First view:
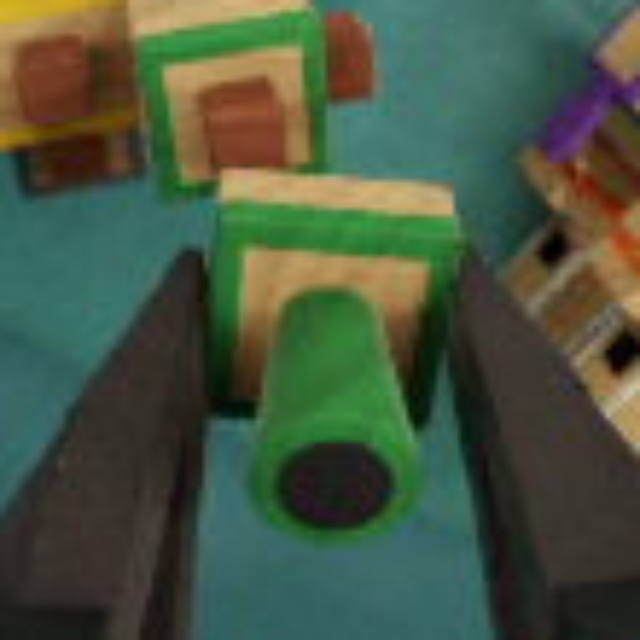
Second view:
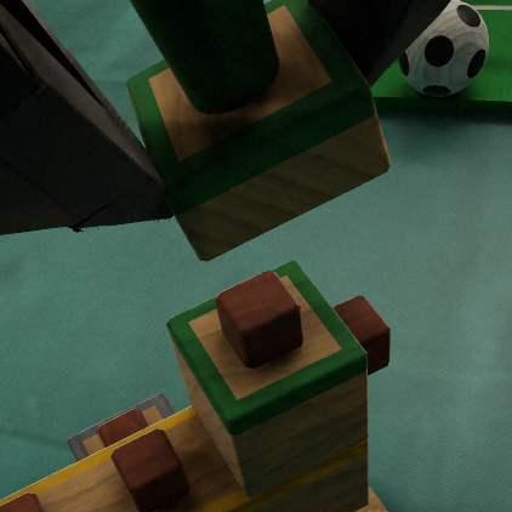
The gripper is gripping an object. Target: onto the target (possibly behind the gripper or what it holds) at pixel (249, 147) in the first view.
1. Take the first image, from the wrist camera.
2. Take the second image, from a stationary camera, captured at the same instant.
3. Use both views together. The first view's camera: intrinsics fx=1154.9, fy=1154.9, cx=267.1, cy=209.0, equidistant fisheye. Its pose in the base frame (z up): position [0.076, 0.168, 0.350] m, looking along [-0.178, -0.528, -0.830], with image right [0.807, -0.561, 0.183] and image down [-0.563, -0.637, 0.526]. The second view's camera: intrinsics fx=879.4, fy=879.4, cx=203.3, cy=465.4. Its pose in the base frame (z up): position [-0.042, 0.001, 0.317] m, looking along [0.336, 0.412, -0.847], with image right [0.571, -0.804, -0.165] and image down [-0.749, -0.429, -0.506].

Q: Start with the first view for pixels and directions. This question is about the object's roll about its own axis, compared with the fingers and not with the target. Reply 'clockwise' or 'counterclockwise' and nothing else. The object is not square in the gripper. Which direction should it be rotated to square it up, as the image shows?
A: counterclockwise

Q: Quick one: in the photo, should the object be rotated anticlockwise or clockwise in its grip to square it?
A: It should be rotated anticlockwise in its grip.

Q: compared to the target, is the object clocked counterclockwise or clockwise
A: clockwise

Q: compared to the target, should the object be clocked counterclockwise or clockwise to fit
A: counterclockwise

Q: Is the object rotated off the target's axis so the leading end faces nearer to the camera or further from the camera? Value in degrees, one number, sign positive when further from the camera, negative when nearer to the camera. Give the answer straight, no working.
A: +9.6

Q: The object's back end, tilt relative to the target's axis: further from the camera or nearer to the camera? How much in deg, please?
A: Nearer, 9.6°

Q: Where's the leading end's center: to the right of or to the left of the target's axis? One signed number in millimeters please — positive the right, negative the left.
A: +3.8

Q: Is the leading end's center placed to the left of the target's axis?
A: No

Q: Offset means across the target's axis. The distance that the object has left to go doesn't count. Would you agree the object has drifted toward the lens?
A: No

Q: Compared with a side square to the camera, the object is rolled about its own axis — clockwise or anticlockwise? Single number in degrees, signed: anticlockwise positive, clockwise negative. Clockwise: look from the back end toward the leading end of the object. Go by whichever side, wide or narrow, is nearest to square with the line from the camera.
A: -8.5

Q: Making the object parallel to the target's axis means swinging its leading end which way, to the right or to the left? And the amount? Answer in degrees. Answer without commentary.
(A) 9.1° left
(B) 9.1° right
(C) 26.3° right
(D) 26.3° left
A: A

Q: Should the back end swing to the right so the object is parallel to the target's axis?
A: Yes
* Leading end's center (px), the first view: [324, 274]
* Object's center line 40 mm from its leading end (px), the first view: [332, 447]
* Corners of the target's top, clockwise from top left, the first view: [206, 120], [284, 106], [291, 173], [216, 186]
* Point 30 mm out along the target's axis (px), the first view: [286, 248]
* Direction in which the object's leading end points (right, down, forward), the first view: [0.02, -0.44, 0.90]
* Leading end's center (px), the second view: [268, 163]
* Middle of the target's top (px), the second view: [256, 298]
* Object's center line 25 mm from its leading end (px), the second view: [210, 24]
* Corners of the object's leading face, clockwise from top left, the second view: [162, 155], [329, 67], [395, 172], [202, 268]
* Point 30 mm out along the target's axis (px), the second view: [235, 177]
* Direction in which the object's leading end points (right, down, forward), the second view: [0.38, 0.50, 0.78]
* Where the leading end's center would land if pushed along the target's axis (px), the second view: [286, 299]
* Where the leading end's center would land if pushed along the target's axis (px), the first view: [279, 160]
